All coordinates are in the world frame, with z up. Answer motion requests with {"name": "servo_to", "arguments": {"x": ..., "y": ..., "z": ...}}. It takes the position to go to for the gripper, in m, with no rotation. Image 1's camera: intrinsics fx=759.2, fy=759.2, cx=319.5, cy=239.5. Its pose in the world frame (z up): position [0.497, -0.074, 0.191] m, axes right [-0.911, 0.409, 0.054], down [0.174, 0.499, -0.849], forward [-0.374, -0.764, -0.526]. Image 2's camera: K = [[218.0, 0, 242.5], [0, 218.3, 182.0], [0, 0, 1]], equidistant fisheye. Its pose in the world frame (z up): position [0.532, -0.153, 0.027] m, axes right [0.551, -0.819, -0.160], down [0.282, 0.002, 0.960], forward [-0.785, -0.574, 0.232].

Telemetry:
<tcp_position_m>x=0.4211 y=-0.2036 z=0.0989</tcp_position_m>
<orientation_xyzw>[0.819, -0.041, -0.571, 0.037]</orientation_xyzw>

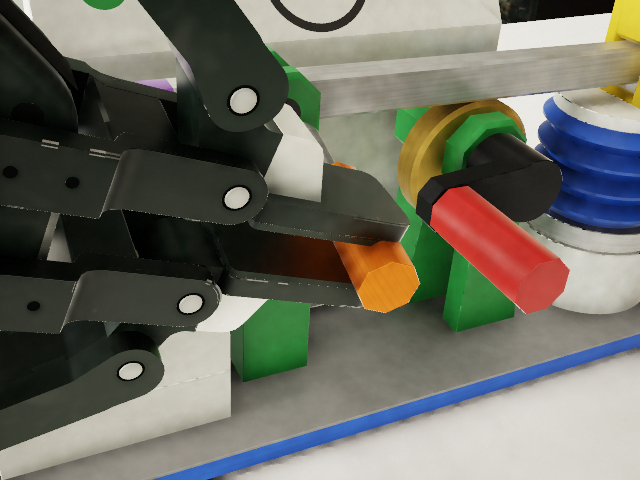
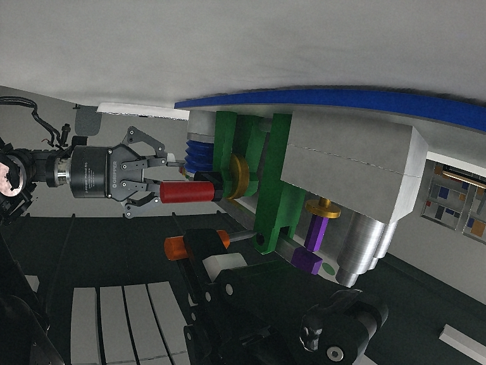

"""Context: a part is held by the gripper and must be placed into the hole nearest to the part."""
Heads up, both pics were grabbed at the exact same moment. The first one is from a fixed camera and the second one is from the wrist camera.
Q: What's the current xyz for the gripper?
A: x=0.4211 y=-0.2036 z=0.0989
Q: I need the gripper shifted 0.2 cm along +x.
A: {"name": "servo_to", "arguments": {"x": 0.4231, "y": -0.2036, "z": 0.0989}}
